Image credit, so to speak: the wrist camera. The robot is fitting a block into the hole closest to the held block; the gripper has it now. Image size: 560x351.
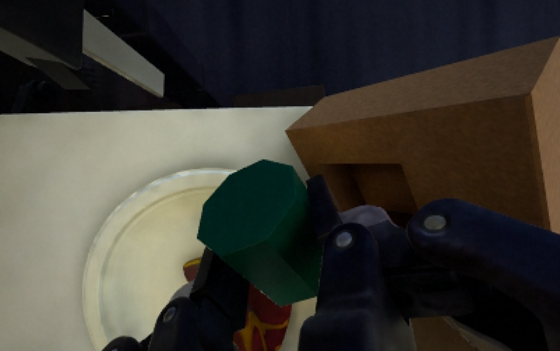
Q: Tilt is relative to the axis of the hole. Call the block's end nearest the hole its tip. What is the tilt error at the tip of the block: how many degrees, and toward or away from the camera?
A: 8.7° toward the camera
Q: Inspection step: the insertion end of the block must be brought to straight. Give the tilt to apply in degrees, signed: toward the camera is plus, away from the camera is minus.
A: -8.7°
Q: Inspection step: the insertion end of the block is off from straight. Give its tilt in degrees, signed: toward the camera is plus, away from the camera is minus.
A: 8.7°
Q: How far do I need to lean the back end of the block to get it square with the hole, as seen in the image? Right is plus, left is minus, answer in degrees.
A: -5.6°
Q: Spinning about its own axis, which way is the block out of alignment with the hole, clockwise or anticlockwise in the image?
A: It's out clockwise.
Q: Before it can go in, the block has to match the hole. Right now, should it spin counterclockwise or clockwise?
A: counterclockwise
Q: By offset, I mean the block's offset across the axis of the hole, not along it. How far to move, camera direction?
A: 1.8 mm away from the camera.
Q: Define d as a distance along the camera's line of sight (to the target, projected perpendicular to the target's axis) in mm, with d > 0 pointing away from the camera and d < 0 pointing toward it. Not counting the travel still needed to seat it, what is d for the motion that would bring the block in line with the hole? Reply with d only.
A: 1.8
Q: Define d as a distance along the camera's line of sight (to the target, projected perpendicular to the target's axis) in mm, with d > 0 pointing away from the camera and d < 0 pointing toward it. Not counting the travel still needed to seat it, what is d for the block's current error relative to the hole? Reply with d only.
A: -1.8
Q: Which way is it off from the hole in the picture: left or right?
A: Left
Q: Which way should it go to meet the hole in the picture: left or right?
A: Right
